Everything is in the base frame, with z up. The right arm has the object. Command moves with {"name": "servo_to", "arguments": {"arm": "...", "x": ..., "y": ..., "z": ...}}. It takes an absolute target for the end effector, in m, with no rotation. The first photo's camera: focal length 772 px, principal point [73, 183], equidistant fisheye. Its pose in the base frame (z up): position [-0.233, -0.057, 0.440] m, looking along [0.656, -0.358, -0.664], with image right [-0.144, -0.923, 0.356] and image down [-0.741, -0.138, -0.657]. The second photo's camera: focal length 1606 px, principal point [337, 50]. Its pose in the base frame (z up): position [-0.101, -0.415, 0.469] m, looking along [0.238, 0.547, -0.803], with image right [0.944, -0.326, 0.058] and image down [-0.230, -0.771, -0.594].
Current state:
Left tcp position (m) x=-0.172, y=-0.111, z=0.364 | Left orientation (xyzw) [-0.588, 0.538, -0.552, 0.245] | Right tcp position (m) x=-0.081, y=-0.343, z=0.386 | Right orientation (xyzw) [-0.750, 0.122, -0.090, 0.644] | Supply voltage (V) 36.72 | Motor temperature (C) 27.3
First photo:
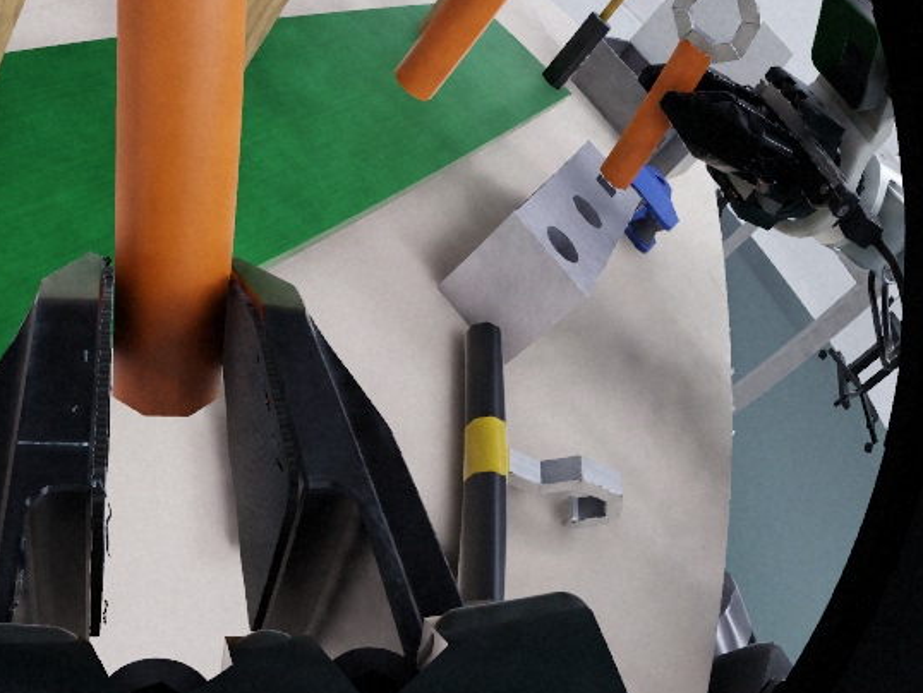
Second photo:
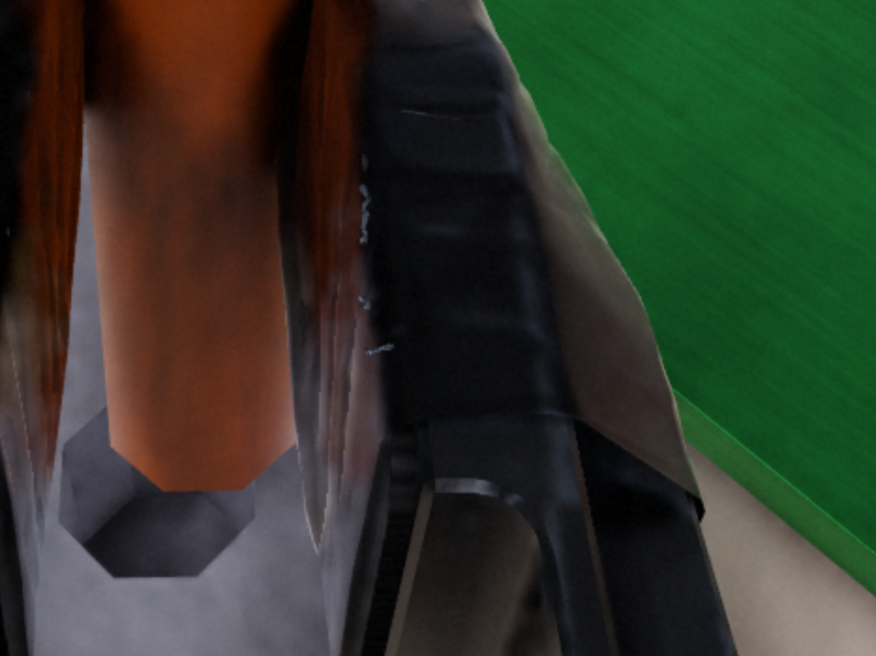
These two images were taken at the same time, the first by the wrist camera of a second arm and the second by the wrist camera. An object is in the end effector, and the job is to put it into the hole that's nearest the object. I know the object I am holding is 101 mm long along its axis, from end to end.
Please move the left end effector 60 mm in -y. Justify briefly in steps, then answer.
Now at x=-0.172, y=-0.111, z=0.364
Move by x=0.000, y=-0.060, z=0.000
x: -0.172 + 0.000 = -0.172
y: -0.111 - 0.060 = -0.171
z: 0.364 + 0.000 = 0.364
Answer: {"name": "servo_to", "arguments": {"arm": "left", "x": -0.172, "y": -0.171, "z": 0.364}}
